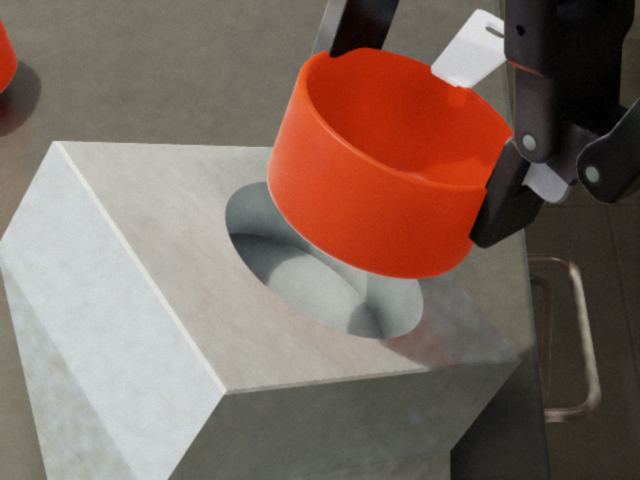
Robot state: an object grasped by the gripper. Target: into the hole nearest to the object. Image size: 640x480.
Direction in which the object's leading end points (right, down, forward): [-0.35, 0.76, 0.55]
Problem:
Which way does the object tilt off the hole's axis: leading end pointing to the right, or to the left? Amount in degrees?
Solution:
Right, 7 degrees
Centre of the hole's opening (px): [326, 257]
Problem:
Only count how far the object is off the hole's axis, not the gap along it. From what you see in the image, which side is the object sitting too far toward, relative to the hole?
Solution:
The right
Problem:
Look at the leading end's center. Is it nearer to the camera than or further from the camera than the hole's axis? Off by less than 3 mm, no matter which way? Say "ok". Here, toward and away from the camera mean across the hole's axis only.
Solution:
Nearer
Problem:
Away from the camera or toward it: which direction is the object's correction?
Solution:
Away from the camera.
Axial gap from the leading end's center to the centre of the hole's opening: 20.7 mm
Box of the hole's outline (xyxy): [225, 181, 422, 338]
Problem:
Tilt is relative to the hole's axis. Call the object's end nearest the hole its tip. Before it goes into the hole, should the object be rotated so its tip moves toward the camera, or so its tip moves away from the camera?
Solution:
It should be rotated so its tip moves toward the camera.
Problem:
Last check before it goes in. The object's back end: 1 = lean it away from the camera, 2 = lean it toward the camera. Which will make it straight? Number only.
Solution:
1
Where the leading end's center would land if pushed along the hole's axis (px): [327, 269]
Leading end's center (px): [364, 214]
